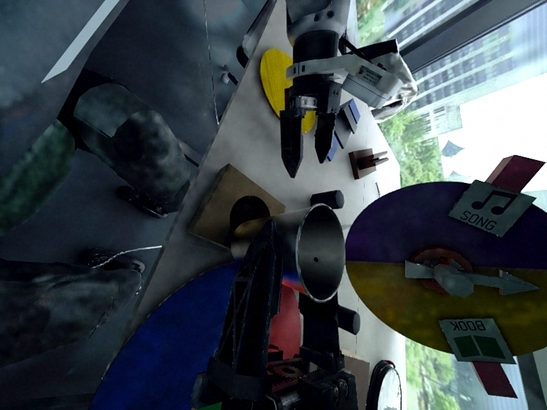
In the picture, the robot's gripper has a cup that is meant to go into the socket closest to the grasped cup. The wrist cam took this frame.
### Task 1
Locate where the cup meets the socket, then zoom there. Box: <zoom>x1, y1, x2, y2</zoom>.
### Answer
<zoom>170, 160, 340, 330</zoom>
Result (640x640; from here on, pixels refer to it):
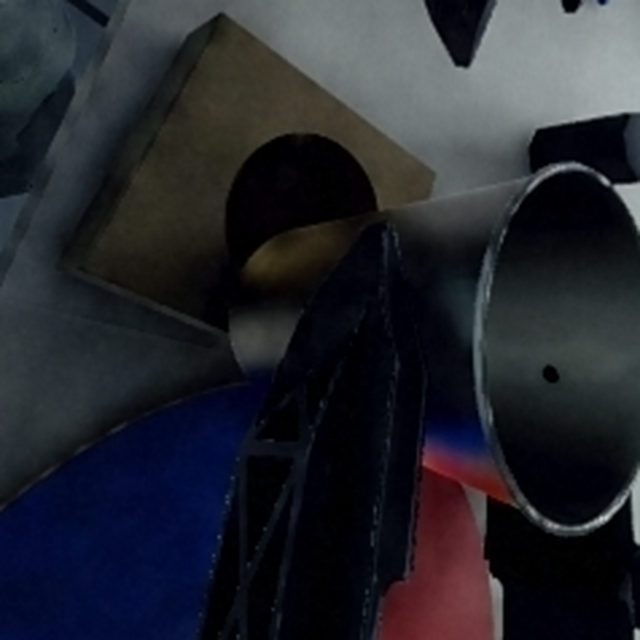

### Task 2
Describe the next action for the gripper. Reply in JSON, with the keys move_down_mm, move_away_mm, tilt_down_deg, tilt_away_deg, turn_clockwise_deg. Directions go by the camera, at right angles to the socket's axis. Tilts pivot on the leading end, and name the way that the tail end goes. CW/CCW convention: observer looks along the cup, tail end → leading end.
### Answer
{"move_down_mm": -24.4, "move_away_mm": 2.8, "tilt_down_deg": 1, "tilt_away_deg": -4, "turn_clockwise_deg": 0}
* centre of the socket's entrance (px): (309, 222)
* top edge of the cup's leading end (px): (305, 228)
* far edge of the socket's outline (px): (379, 228)
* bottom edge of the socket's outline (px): (304, 315)
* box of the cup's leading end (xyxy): [226, 228, 363, 400]
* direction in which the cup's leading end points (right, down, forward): [-0.70, 0.11, 0.71]
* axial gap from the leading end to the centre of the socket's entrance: 2.9 mm
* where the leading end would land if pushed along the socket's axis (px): (296, 311)
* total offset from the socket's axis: 24.5 mm
